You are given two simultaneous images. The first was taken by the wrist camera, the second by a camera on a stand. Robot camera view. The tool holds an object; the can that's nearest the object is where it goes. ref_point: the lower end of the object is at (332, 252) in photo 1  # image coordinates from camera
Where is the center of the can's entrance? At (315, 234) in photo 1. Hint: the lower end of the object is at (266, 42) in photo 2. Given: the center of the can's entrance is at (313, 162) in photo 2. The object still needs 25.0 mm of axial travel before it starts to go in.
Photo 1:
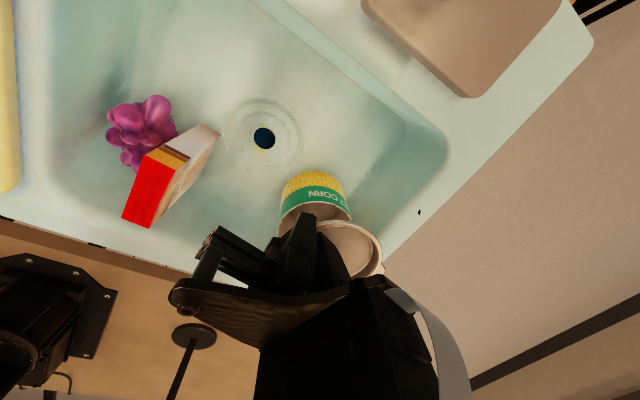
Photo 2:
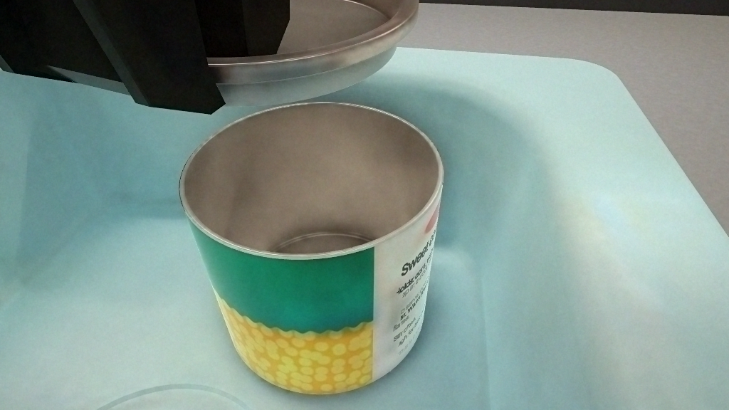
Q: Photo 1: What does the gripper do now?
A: Shift the object 10.6 mm left and 3.9 mm away from the camera. Then slide it straight in.
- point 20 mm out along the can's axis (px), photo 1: (317, 252)
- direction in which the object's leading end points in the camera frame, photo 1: [-0.06, -0.52, 0.85]
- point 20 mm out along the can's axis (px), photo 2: (305, 81)
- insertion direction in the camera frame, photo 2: [0.00, 0.76, 0.65]
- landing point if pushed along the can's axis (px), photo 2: (282, 144)
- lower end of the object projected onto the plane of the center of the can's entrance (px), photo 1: (328, 228)
